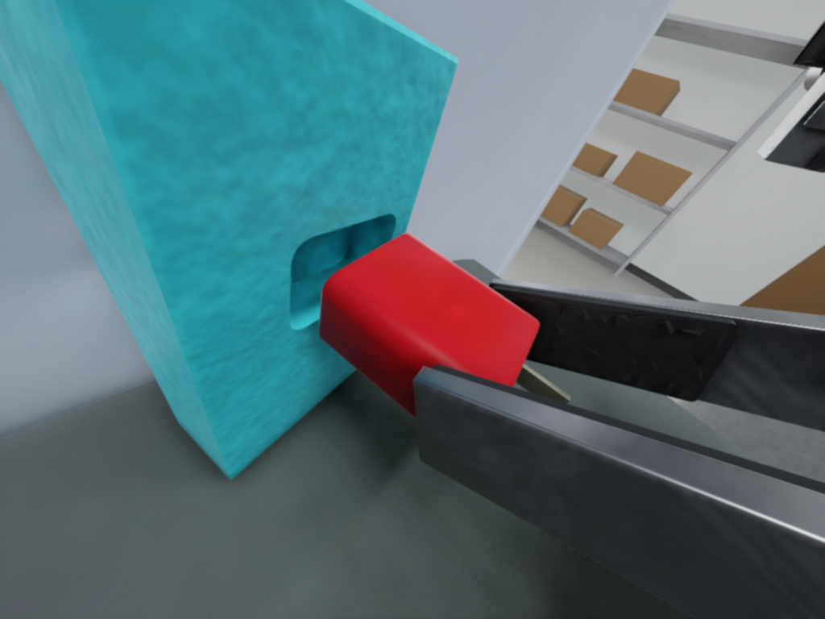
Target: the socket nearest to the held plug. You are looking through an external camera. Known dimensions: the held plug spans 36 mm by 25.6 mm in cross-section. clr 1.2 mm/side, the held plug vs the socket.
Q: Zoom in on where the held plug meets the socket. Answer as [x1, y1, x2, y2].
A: [230, 140, 560, 470]
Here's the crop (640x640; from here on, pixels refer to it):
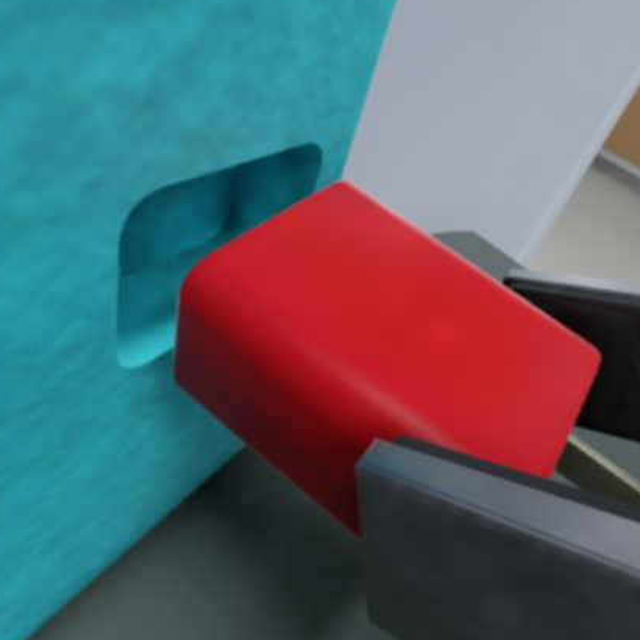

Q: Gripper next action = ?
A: Swing the held plug's back end 2.4° toward the top of the picture and 2.8° nearer to the camera, pivoting on its leading end. Turn it 6.6° clockwise, as seen from its back end. Move the held plug 4 mm nearer to the camera. Then guide it straight in.

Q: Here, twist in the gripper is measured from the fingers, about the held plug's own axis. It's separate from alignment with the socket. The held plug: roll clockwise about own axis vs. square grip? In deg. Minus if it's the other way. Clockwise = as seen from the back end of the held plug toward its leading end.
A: -7.0
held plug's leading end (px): [260, 274]
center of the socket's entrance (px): [230, 250]
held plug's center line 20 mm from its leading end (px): [365, 354]
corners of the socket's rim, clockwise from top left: [119, 200], [329, 136], [289, 277], [115, 381]
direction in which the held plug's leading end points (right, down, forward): [-0.79, -0.59, 0.20]
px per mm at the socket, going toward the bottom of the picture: 6.9
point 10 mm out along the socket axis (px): [283, 287]
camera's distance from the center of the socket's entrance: 8.0 cm

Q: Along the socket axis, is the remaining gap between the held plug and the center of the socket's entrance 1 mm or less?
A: no
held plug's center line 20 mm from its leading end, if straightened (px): [368, 348]
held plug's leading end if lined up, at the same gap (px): [251, 265]
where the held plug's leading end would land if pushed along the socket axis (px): [240, 261]
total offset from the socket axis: 4 mm
